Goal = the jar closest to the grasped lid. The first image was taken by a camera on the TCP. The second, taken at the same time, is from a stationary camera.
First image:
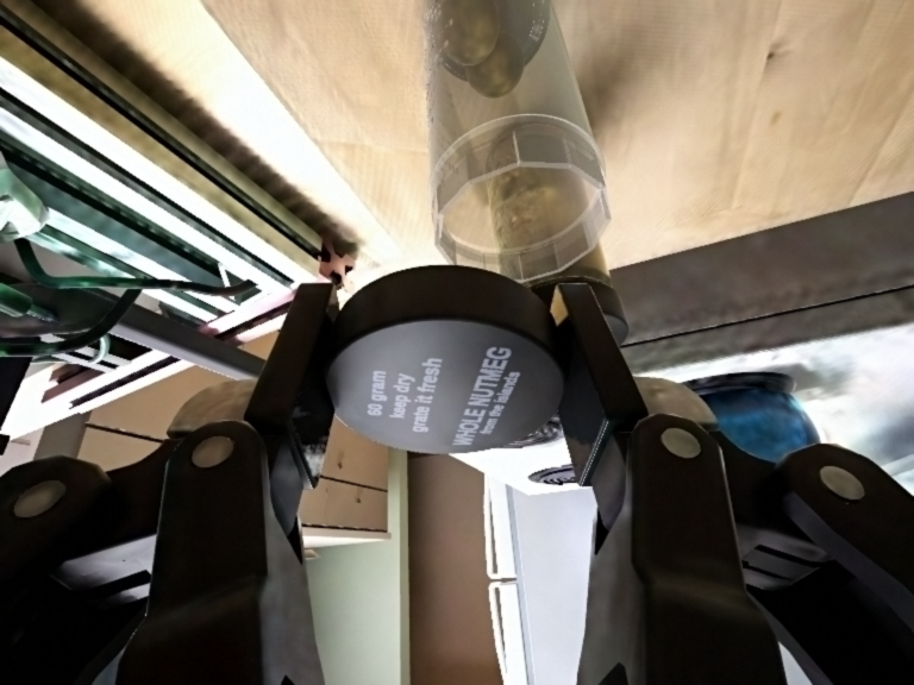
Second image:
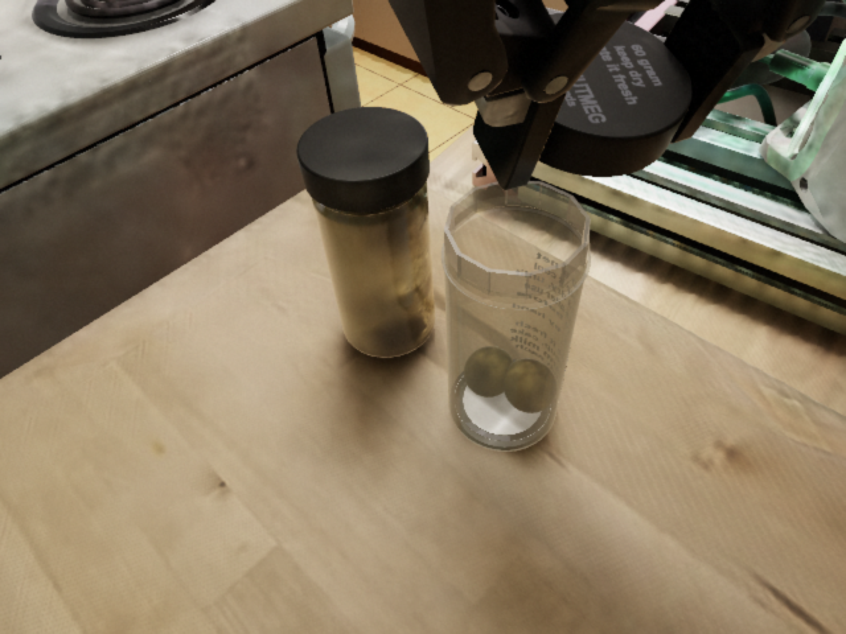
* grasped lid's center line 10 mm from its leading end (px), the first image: [446, 387]
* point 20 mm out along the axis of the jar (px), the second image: [520, 169]

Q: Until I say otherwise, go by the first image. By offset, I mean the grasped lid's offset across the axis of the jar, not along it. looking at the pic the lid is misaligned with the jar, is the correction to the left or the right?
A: to the right
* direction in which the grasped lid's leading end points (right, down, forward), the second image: [-0.08, 0.50, 0.86]
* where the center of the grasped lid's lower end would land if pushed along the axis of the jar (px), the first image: [440, 244]
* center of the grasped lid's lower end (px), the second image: [581, 110]
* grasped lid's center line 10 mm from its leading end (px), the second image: [592, 80]
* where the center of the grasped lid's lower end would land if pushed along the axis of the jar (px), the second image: [569, 197]
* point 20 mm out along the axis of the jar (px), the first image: [533, 298]
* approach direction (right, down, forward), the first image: [-0.06, -0.89, 0.46]
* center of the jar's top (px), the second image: [516, 224]

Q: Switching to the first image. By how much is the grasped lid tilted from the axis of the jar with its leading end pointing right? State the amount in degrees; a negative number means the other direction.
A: 1
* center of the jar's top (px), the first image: [521, 232]

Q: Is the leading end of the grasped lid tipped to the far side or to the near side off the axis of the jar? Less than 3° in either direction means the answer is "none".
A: far side

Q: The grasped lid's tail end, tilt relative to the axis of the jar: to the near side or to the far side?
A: near side
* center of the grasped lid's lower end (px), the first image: [446, 350]

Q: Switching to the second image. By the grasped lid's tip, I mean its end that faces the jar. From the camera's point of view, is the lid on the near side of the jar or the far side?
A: The far side.

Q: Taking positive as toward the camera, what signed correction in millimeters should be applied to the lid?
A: +14.7 mm
